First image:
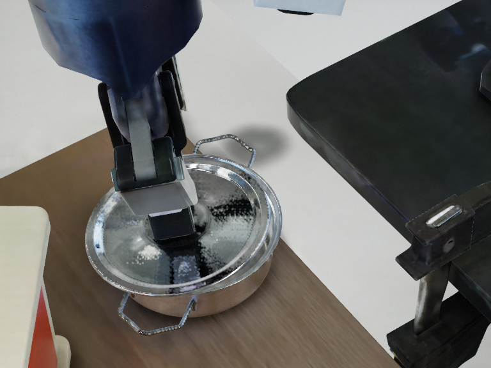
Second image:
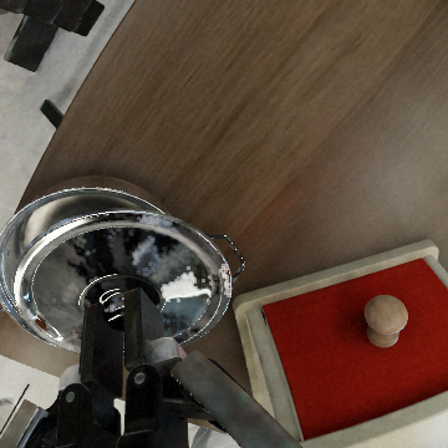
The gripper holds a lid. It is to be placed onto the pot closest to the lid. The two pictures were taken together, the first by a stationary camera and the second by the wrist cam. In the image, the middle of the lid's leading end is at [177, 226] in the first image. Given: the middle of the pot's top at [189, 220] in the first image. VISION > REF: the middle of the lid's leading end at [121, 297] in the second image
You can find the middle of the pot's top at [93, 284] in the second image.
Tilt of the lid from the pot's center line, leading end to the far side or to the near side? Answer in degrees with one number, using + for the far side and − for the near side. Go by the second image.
-8
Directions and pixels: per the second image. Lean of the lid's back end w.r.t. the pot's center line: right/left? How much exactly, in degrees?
1° right
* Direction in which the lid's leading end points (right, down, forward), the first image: [0.16, 0.70, 0.70]
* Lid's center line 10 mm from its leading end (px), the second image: [121, 315]
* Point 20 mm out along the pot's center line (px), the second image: [89, 314]
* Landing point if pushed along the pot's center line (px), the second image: [122, 284]
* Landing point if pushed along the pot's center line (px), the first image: [179, 239]
